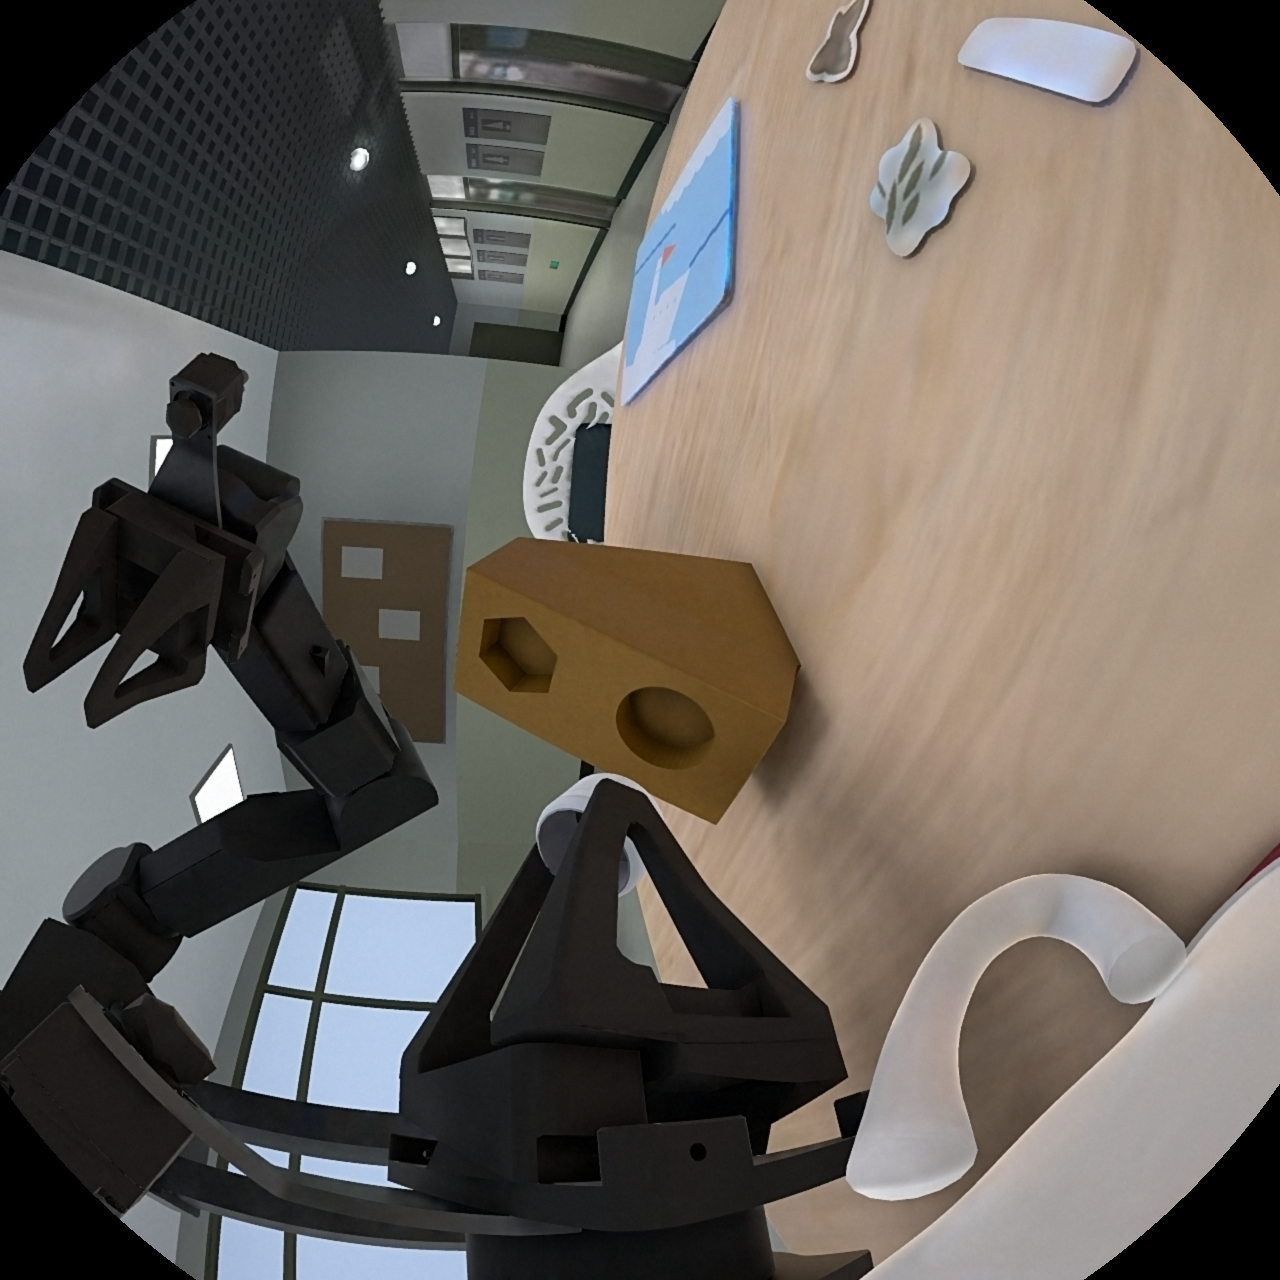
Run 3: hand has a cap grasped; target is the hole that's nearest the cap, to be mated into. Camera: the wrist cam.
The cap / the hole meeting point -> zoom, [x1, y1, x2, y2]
[490, 630, 780, 920]
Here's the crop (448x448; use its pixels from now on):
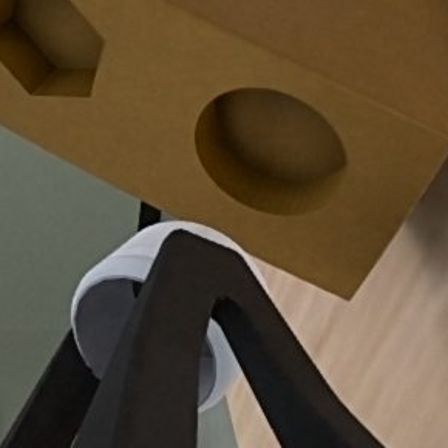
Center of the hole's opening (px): (268, 154)
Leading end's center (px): (198, 292)
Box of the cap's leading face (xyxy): [127, 218, 273, 360]
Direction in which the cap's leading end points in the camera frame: [0.42, -0.18, 0.89]
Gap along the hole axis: 36 mm
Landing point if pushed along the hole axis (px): (257, 179)
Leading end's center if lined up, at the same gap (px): (209, 268)
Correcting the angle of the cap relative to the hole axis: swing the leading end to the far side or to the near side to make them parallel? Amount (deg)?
13° to the near side
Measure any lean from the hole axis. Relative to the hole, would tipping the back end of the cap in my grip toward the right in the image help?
Yes
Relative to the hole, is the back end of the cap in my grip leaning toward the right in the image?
No
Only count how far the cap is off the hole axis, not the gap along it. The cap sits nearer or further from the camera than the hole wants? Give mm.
Further, 8 mm.
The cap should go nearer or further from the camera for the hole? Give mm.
Nearer, 8 mm.
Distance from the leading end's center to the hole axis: 8 mm
